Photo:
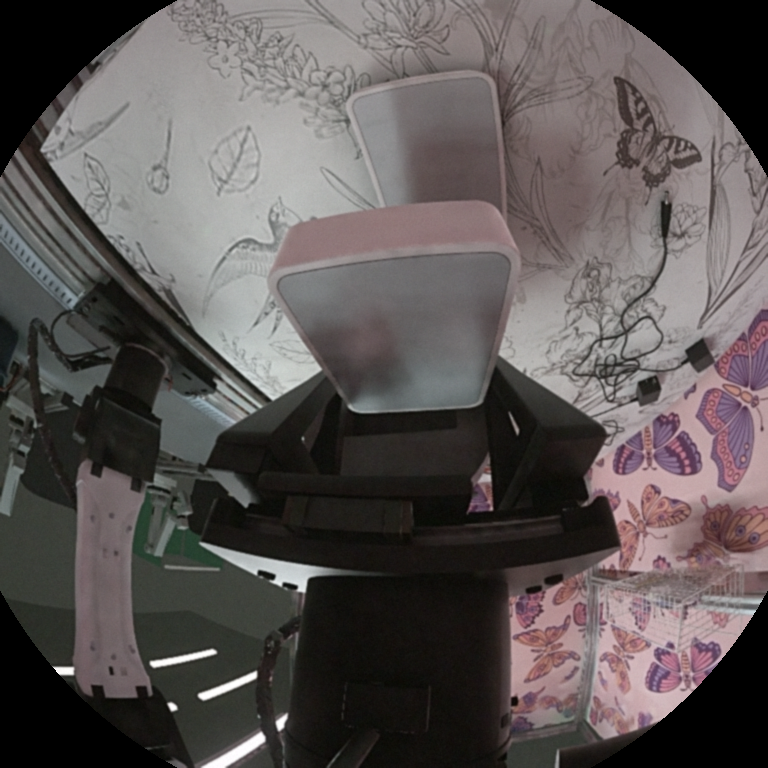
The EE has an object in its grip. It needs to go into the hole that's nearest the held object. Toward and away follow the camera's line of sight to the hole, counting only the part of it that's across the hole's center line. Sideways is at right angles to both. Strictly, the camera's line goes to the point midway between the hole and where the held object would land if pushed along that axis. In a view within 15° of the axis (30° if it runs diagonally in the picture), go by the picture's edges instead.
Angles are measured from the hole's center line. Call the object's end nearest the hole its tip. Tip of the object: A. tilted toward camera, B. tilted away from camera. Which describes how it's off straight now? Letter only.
B
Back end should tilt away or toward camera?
away
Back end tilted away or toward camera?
toward
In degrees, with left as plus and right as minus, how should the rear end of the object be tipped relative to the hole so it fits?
+4°
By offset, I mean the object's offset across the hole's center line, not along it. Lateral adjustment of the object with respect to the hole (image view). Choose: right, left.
Left
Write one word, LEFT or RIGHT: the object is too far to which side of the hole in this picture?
RIGHT
